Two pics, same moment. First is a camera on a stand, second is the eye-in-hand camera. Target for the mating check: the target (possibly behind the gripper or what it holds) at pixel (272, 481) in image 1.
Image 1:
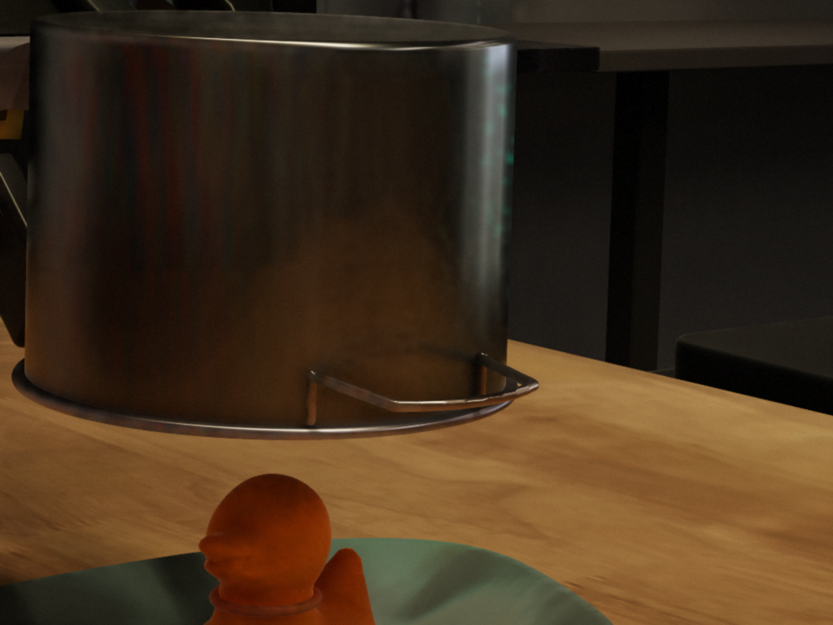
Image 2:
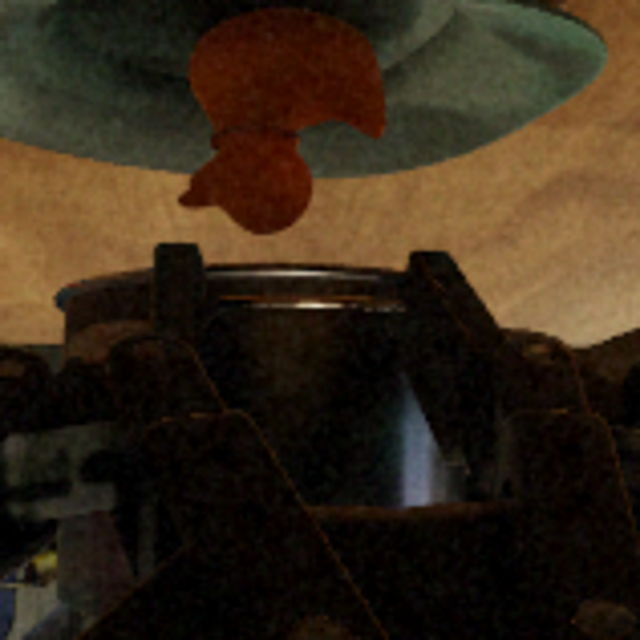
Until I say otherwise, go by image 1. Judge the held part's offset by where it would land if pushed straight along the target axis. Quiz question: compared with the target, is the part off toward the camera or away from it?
Away from it
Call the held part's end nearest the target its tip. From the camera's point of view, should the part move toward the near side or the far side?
Toward the near side.
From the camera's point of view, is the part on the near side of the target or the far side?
The far side.
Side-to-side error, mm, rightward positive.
-2 mm
